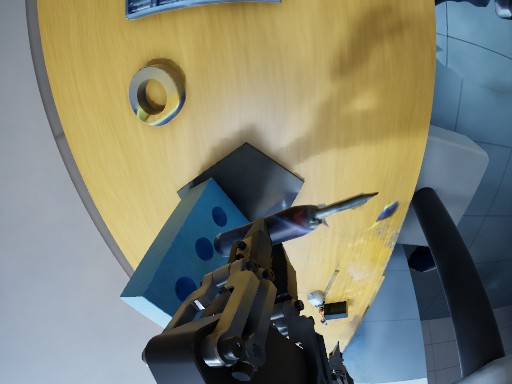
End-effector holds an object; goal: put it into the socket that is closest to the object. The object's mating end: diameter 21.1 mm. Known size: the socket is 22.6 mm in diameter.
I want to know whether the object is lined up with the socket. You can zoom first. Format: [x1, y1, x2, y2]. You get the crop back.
[170, 180, 310, 320]
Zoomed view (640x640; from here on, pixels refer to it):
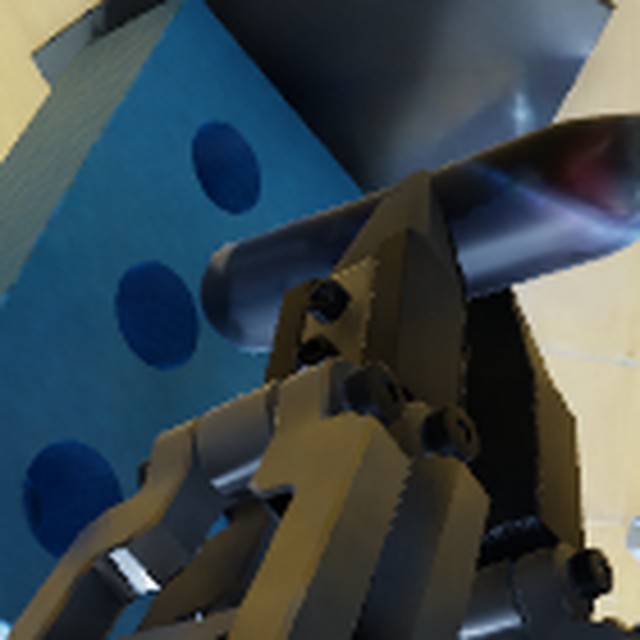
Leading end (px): (231, 302)
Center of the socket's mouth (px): (158, 315)
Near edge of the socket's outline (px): (119, 326)
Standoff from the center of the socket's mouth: 19.5 mm
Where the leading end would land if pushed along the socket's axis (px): (160, 323)
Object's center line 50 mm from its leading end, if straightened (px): (456, 230)

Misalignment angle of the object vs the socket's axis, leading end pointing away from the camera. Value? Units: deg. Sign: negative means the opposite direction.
5.5

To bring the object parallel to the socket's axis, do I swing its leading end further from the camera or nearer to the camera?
Nearer
